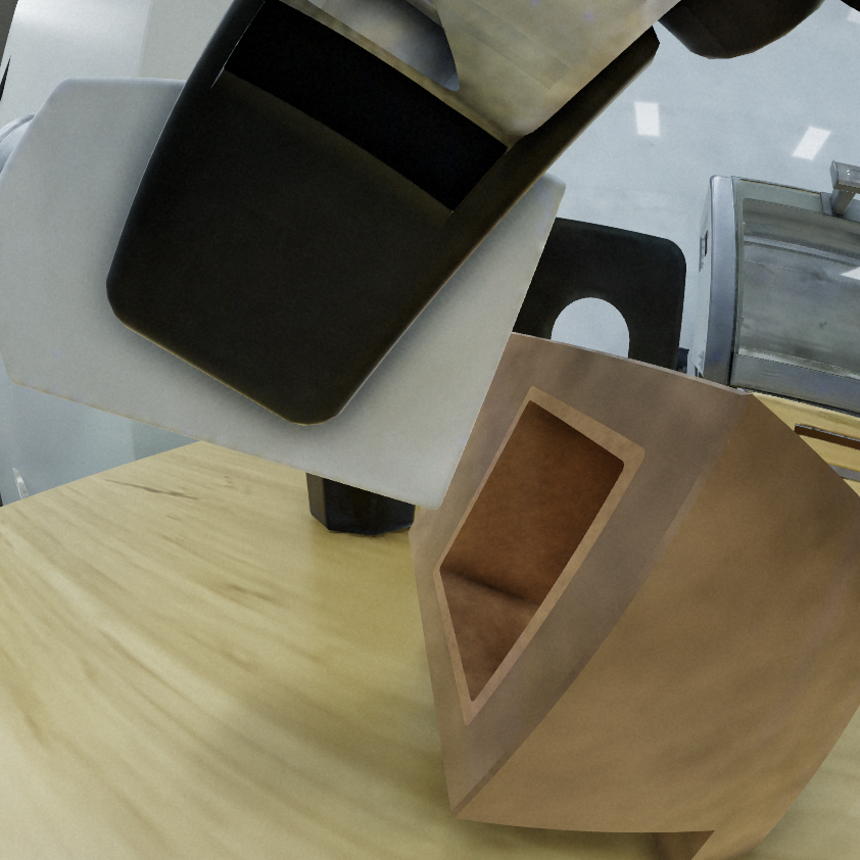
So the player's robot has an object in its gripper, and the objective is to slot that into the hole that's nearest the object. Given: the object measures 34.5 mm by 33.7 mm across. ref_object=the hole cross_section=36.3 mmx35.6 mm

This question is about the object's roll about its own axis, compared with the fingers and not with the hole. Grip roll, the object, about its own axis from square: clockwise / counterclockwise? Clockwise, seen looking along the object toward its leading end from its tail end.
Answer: Counterclockwise
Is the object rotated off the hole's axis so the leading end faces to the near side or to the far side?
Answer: Near side
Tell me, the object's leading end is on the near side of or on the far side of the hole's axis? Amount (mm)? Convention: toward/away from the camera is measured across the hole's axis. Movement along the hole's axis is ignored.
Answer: Near side, 7.4 mm
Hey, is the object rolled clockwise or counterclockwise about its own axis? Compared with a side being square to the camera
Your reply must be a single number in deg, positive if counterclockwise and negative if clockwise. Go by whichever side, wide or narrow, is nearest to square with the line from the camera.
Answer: -4.9
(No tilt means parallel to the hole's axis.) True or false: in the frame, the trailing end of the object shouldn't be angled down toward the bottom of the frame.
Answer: True
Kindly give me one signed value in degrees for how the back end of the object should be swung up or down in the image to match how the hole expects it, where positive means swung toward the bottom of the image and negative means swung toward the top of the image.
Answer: -6.2°
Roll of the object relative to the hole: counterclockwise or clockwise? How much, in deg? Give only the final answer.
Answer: Clockwise, 6.8°
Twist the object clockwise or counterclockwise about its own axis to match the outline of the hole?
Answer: Counterclockwise
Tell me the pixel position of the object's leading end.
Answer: (478, 328)
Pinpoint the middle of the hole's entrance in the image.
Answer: (507, 531)
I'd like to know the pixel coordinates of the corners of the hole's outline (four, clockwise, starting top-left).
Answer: (529, 399), (626, 463), (471, 704), (438, 568)
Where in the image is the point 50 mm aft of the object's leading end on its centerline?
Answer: (107, 229)
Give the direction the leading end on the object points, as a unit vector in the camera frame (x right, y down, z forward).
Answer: [0.95, 0.29, 0.14]
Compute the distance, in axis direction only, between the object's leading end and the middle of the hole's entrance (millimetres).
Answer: 18.1 mm
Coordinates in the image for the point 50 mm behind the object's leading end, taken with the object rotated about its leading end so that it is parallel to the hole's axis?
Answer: (114, 186)
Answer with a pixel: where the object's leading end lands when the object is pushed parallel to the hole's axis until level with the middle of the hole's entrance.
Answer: (598, 393)
